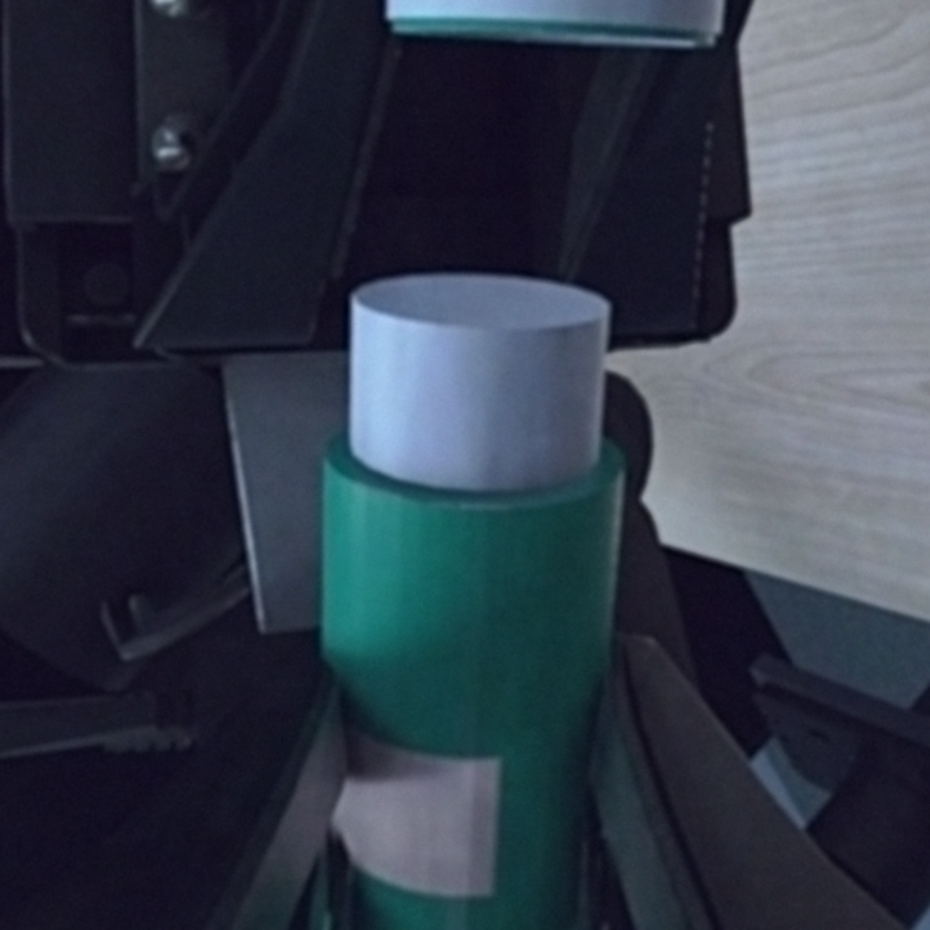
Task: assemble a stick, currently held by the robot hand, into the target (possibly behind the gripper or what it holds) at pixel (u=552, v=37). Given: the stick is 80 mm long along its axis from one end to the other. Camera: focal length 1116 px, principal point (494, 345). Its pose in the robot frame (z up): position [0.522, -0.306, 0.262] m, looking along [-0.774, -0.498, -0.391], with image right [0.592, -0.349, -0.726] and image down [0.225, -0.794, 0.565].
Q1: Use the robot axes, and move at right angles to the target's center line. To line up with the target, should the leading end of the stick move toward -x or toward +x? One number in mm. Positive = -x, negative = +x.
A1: -0.8
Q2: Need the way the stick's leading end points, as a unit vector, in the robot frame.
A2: [0.00, 0.87, -0.49]
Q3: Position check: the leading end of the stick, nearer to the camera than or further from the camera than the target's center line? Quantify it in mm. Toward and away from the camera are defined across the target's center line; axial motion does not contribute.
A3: Hard to tell from this view: somewhere between 10.0 mm nearer and 5.0 mm further. I'd look again from closer, or from another side.
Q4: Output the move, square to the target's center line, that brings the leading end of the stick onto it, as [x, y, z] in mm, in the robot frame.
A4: [0.8, -2.4, -4.3]
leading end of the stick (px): (481, 299)
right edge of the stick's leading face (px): (610, 305)
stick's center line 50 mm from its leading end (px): (456, 850)
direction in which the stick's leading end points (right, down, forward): [0.05, -0.97, -0.24]
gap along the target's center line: 19.9 mm
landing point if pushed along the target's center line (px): (493, 34)
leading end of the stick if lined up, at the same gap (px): (537, 296)
